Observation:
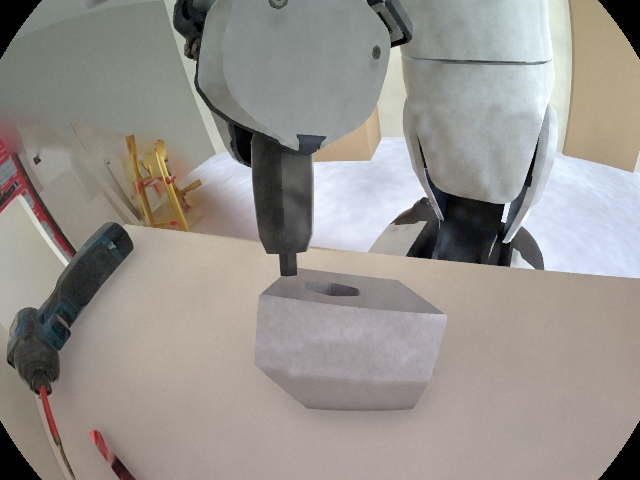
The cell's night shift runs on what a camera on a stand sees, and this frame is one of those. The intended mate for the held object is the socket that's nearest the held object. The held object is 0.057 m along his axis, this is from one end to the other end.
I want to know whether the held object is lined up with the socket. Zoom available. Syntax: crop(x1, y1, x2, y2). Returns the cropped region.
crop(130, 100, 420, 390)
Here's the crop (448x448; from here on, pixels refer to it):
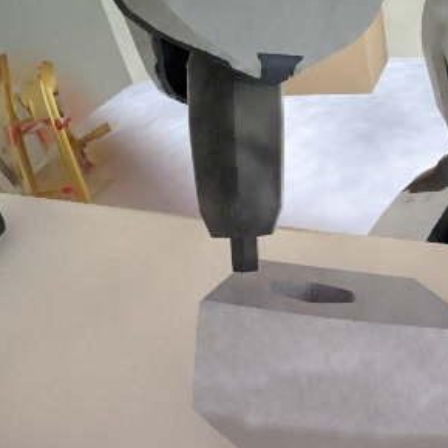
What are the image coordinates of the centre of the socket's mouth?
(311, 291)
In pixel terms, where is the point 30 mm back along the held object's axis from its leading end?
(237, 114)
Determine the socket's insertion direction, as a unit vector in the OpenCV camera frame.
[-0.13, 0.99, 0.03]
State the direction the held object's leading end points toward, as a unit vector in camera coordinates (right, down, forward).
[0.05, 1.00, 0.07]
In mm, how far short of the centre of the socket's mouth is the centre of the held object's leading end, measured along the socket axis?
3.5 mm
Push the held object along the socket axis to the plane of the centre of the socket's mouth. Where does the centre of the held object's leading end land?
(244, 287)
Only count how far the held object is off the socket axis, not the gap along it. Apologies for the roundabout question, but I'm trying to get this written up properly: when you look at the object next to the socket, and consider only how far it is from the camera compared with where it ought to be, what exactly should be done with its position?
Move it farther from the camera
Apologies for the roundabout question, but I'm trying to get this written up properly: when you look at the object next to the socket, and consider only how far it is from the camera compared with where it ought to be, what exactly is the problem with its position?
It's too close to the camera
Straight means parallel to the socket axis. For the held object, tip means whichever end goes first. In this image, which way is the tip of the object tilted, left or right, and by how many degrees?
Right, 10 degrees
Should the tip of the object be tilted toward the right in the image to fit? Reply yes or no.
no
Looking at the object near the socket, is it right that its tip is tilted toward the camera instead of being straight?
No
